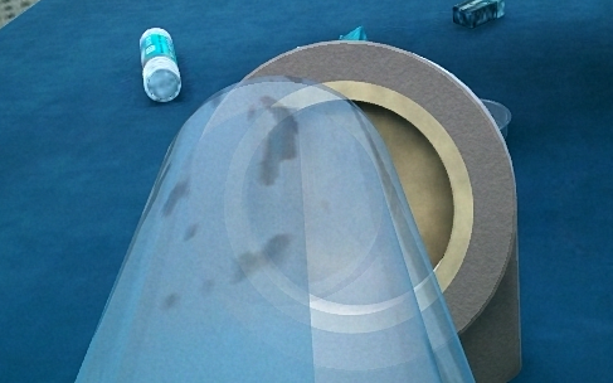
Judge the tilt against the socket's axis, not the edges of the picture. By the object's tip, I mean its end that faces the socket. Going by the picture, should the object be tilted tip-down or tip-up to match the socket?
tip-down
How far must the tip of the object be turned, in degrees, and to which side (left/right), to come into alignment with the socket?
14 degrees, right
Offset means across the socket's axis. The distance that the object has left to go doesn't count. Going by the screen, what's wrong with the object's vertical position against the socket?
It's high
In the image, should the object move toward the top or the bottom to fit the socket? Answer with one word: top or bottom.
bottom
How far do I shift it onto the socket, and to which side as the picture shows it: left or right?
13.4 mm to the right
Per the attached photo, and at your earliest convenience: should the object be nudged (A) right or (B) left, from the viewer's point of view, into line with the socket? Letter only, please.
A
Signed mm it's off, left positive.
13.4 mm
